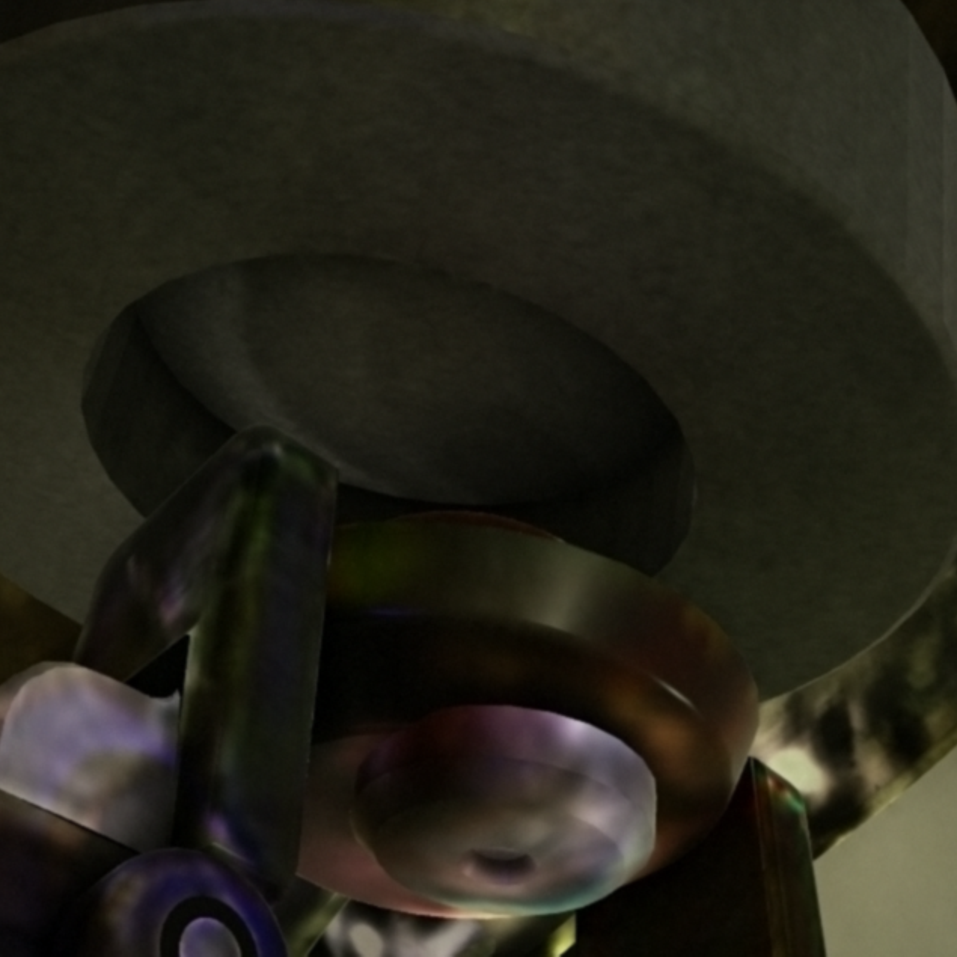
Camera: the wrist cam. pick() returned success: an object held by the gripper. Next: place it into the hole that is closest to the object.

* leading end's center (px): [468, 591]
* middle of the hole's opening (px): [386, 469]
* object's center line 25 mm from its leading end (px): [435, 863]
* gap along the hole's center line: 7.7 mm
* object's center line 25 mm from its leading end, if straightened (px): [416, 869]
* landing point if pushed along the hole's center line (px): [482, 516]
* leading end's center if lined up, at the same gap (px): [369, 544]

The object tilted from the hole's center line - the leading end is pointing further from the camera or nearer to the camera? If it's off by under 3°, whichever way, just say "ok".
further

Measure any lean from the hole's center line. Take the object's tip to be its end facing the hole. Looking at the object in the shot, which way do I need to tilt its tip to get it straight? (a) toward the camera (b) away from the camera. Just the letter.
a

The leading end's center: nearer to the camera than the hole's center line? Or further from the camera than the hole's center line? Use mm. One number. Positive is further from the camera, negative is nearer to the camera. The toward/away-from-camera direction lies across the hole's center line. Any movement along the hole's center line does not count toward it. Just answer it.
+4.0

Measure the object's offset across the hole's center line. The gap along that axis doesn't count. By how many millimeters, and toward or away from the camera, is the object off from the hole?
4.0 mm away from the camera.

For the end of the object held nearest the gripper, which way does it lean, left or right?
right
